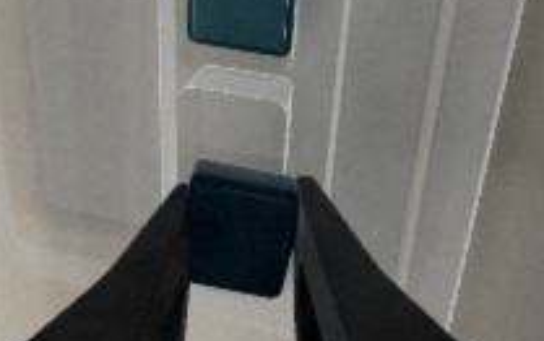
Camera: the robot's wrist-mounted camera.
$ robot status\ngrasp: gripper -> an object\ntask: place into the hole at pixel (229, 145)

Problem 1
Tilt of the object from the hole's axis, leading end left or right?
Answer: left
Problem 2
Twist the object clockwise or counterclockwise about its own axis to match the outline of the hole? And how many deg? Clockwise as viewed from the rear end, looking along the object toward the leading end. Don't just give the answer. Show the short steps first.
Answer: Across its leading end, its midline runs from [184, 203] to [288, 224]
Matched to the hole, that would run from [183, 210] to [289, 217]
So it's rolled about 8° clockwise
So: counterclockwise, 8 degrees
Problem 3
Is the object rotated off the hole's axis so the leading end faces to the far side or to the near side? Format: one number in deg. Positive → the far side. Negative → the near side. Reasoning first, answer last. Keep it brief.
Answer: Leading end at [236, 213]
10 mm back along its center line: [236, 241]
If it were straight, that would be at [222, 252]
The difference has a component of 12.6 px to the near side
At about 4.29 px/mm, that's 12.6 / 4.29 = 2.9 mm
Its rear end leans asin(2.9 / 10) = 17° that way, so its leading end points to the far side
So: 17
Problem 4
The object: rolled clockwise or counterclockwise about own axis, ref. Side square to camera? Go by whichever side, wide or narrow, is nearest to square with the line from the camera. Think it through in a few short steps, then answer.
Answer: Across its leading end, its midline runs from [184, 203] to [288, 224]
Square to the camera, that would run from [183, 212] to [290, 214]
So it's rolled about 11° clockwise
So: clockwise
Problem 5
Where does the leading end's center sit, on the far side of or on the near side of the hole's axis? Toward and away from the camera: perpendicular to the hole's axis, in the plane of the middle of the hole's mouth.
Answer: far side
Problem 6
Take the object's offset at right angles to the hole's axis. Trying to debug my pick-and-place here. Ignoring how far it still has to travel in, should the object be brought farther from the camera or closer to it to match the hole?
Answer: Closer
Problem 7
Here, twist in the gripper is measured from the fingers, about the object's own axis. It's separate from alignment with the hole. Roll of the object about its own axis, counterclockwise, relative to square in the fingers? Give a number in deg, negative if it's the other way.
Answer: -10
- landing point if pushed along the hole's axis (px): [245, 188]
